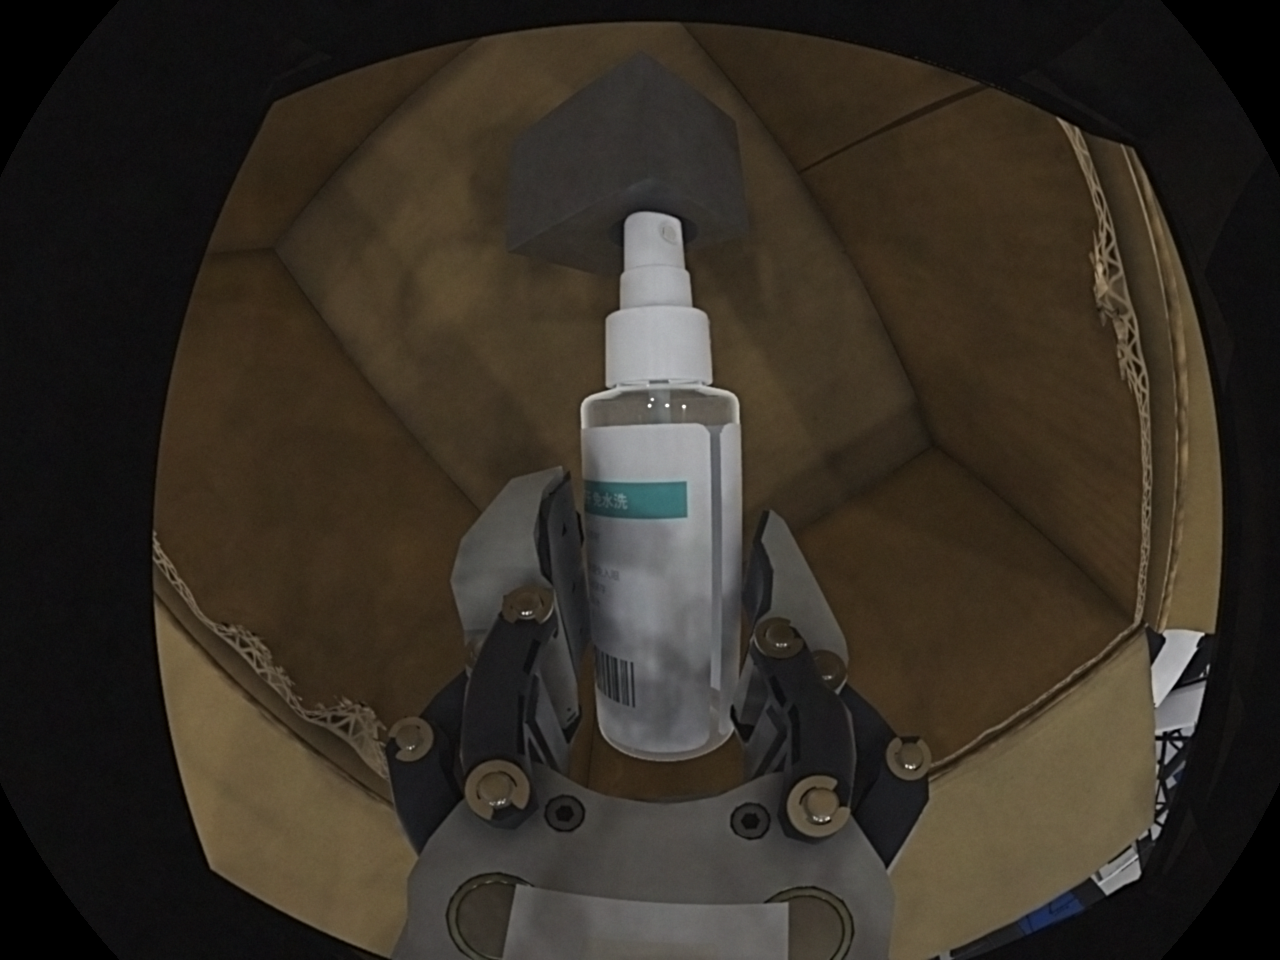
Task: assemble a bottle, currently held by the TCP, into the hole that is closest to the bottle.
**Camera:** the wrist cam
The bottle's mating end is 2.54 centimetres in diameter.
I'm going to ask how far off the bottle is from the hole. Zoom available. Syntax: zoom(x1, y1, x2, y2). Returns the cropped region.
zoom(340, 60, 930, 650)
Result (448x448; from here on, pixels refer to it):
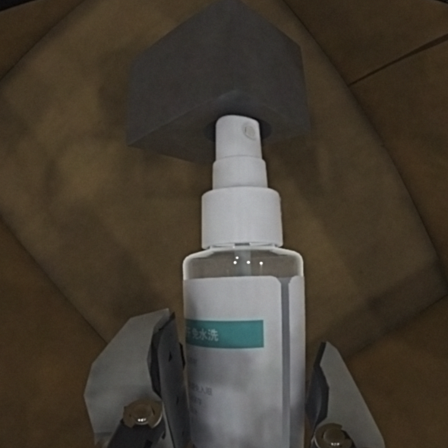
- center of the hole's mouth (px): x=237, y=131
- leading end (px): x=237, y=122
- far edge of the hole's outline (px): x=238, y=144
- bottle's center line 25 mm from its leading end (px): x=240, y=189
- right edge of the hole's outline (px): x=272, y=130
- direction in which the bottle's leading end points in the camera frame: [-0.03, -1.00, -0.09]
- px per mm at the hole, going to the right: 2.6
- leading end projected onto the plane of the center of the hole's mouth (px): x=236, y=114

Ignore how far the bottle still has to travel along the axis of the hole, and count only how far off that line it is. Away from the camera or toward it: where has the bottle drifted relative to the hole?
Toward it
